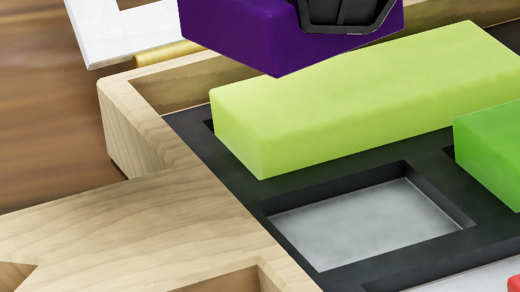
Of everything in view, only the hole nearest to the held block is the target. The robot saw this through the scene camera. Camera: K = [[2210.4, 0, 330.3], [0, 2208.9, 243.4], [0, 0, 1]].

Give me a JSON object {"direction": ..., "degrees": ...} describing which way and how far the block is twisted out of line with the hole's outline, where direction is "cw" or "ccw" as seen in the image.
{"direction": "ccw", "degrees": 15}
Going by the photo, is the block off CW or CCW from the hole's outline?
It's off 15° CCW.
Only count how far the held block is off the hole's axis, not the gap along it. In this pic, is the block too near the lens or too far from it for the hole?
Too far
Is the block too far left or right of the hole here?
left
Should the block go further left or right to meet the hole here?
right
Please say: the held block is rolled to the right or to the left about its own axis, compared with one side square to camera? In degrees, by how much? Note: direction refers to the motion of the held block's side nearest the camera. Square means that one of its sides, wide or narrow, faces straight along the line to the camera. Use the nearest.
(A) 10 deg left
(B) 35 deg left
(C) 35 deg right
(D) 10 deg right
C
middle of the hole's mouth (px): (362,213)
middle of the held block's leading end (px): (292,34)
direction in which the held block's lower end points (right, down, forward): [0.09, 0.88, 0.46]
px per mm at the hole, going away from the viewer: 2.7
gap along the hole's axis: 34 mm
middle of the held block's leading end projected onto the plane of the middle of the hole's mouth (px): (313,214)
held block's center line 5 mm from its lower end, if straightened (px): (289,6)
